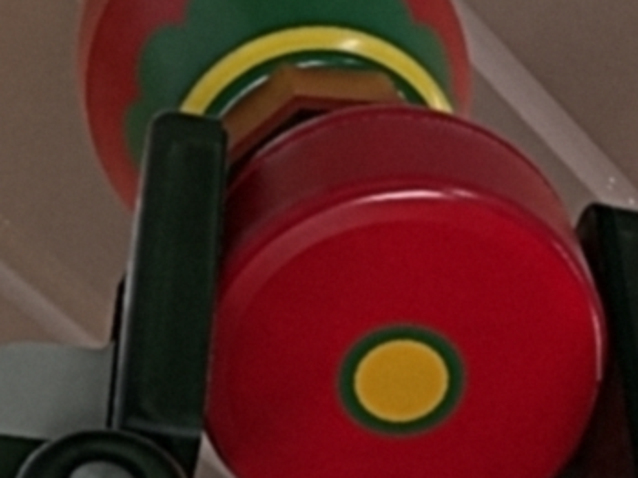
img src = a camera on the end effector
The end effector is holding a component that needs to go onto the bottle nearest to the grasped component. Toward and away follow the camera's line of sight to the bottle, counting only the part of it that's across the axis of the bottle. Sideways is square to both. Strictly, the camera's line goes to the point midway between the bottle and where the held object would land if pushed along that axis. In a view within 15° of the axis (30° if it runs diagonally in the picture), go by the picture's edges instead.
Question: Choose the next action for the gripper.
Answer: Tilt the component's tail end 7 degrees right, pivoting on its leading end. Shift the component 2.5 mm left and 1.4 mm away from the camera. Then push it straight on.
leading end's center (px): [386, 280]
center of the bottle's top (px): [335, 226]
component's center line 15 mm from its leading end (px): [398, 357]
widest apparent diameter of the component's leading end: 381 px
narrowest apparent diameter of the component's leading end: 341 px
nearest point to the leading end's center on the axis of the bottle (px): [367, 304]
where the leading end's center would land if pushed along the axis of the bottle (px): [351, 206]
